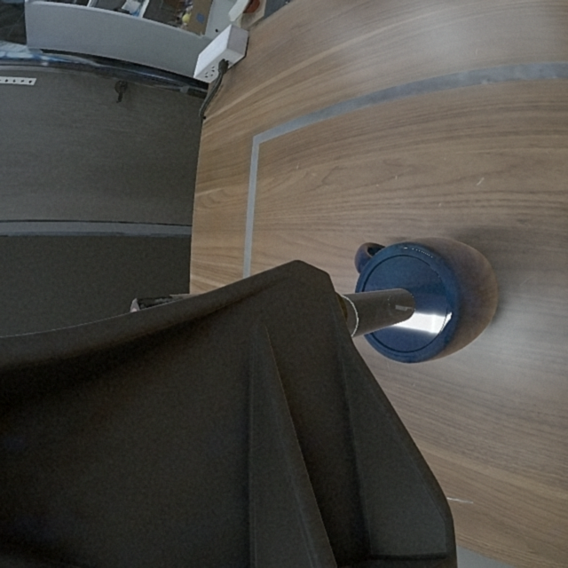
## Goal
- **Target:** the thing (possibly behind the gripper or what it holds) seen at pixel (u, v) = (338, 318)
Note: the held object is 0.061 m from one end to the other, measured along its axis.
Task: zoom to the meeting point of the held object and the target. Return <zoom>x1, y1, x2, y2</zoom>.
<zoom>260, 240, 400, 380</zoom>
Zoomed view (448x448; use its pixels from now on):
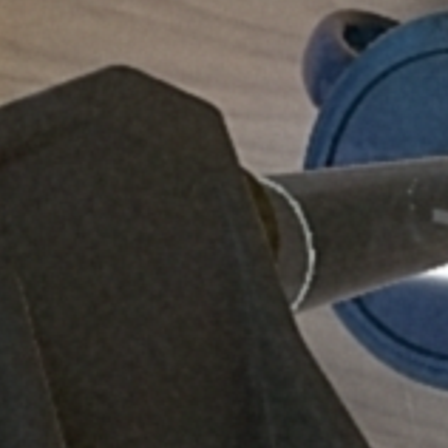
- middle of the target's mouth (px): [249, 251]
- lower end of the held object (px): [220, 234]
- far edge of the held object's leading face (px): [165, 245]
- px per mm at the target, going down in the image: 8.0
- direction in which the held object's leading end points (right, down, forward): [0.75, -0.04, 0.66]
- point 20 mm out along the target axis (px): [135, 273]
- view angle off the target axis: 39 degrees
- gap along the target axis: 17.4 mm
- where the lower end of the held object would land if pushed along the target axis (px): [314, 218]
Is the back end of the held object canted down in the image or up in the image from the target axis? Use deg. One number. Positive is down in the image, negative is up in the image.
0
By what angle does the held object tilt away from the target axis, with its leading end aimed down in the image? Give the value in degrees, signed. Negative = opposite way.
0
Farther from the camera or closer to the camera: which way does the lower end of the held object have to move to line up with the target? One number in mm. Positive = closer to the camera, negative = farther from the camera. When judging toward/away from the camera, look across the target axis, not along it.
-10.7
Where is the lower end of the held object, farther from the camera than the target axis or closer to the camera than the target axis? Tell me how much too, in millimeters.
closer, 10.7 mm
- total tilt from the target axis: 0 degrees
